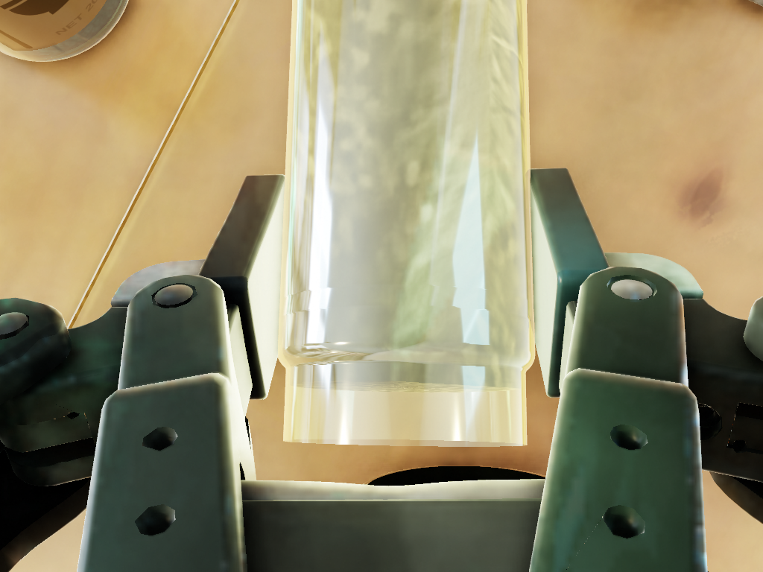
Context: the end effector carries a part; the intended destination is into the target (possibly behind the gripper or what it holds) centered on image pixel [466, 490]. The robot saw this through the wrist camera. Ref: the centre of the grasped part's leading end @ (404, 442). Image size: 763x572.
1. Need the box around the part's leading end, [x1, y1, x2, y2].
[283, 439, 526, 446]
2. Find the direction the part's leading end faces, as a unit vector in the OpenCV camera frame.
[-0.02, 0.98, -0.18]
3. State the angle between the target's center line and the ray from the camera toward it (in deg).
75
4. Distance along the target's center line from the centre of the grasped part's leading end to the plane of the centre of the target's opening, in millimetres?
15.3 mm
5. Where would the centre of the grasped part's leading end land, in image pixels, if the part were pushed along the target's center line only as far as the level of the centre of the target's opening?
(405, 535)
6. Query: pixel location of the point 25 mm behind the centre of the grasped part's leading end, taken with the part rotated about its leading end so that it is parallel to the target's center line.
(403, 291)
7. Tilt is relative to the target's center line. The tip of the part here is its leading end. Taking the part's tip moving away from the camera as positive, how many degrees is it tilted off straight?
-10°
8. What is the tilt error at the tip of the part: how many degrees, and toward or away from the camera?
10° toward the camera
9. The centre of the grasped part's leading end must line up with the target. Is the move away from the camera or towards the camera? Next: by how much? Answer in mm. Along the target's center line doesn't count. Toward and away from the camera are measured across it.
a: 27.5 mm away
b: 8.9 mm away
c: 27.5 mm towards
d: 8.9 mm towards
a
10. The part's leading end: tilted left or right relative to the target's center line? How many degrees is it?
1 degree left
